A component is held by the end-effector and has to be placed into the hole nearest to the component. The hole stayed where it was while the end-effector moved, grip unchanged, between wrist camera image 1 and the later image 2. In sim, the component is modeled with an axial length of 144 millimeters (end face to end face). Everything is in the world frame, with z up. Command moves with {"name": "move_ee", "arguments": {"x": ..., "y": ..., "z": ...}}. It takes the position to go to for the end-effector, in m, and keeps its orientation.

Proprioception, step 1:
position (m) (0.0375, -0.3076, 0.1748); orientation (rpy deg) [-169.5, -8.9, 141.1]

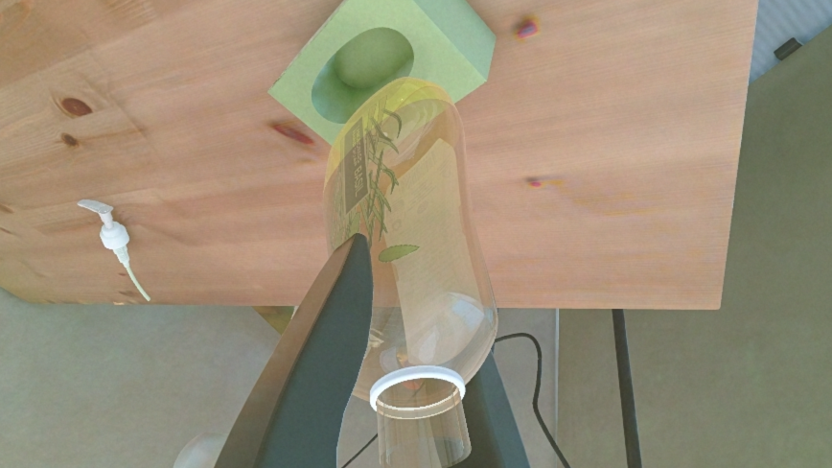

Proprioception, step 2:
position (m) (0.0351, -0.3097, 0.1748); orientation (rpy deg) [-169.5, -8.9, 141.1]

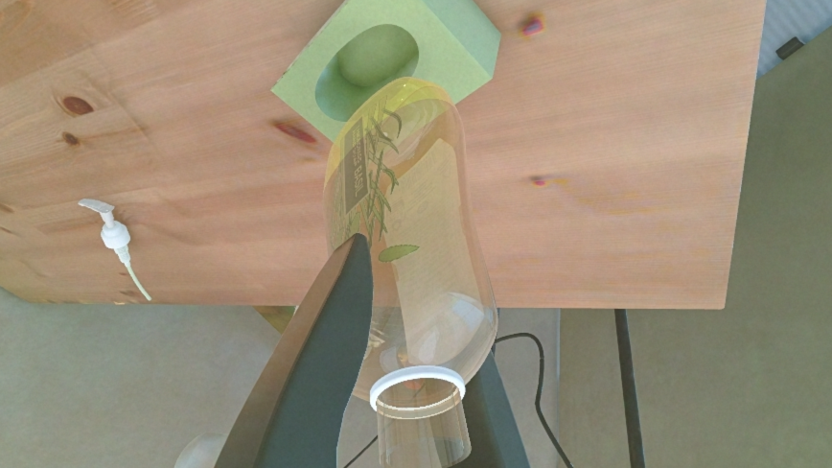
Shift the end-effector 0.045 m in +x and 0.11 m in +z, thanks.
{"name": "move_ee", "arguments": {"x": 0.0801, "y": -0.3097, "z": 0.2848}}
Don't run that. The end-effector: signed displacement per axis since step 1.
(-0.0024, -0.0021, 0.0000)
